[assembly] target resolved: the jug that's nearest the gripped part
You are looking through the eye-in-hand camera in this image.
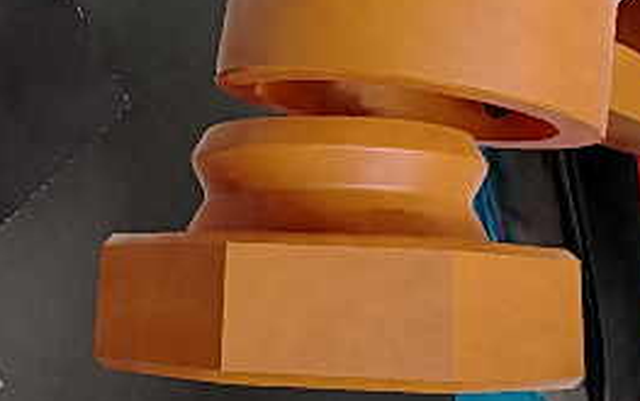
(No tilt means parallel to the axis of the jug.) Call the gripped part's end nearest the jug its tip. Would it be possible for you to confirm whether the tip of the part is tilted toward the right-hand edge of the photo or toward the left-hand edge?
It is tilted toward the left-hand edge.
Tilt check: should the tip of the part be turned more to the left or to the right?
right
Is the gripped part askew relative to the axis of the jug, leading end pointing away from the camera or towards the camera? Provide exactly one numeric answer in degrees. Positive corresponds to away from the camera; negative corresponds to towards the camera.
1
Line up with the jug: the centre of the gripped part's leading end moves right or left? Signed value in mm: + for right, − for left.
6
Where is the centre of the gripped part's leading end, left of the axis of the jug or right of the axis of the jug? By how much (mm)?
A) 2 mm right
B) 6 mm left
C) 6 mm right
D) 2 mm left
B
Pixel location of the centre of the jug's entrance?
(403, 113)
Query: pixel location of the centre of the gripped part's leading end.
(338, 137)
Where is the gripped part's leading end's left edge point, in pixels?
(199, 133)
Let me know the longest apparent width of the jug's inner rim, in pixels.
310 px
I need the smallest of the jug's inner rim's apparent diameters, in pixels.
45 px
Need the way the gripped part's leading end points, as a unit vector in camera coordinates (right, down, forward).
[0.04, -0.96, 0.27]
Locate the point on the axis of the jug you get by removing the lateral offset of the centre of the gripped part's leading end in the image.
(399, 147)
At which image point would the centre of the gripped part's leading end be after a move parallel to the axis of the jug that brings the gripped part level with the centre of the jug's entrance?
(343, 102)
